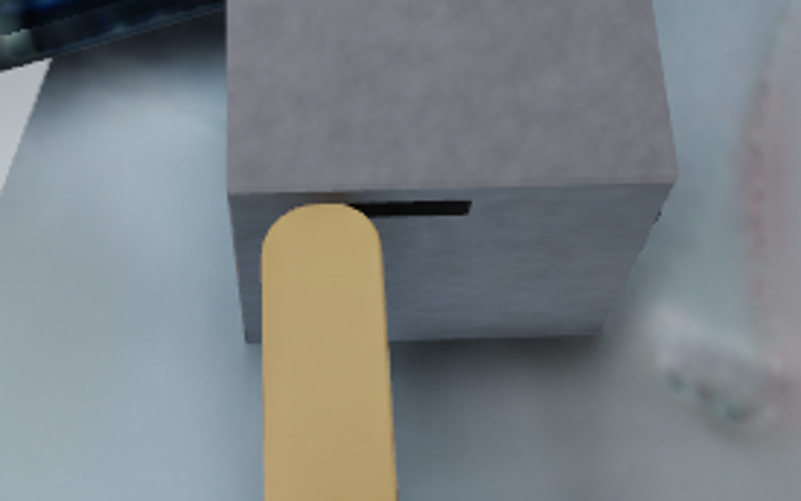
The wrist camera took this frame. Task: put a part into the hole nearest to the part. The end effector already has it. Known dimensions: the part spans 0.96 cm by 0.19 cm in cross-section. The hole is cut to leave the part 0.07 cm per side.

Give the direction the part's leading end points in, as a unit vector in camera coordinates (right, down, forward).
[-0.04, -0.79, 0.62]
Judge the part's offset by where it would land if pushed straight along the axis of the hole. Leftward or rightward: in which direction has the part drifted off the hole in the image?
Leftward
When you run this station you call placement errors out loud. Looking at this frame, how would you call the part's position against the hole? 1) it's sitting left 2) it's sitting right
1
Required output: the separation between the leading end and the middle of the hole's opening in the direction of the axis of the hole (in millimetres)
0.9
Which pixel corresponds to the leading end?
(320, 208)
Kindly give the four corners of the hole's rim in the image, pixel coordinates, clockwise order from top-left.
(338, 203), (472, 199), (468, 214), (338, 218)
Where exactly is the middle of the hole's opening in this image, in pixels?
(404, 209)
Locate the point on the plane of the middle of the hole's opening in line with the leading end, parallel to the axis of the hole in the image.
(320, 198)
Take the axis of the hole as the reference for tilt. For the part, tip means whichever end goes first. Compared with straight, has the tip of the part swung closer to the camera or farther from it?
farther
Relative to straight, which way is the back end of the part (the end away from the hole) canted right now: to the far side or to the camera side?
Camera side
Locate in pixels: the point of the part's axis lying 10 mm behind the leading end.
(324, 324)
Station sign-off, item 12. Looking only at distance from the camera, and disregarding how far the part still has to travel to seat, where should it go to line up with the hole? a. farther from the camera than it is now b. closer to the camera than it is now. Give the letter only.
a
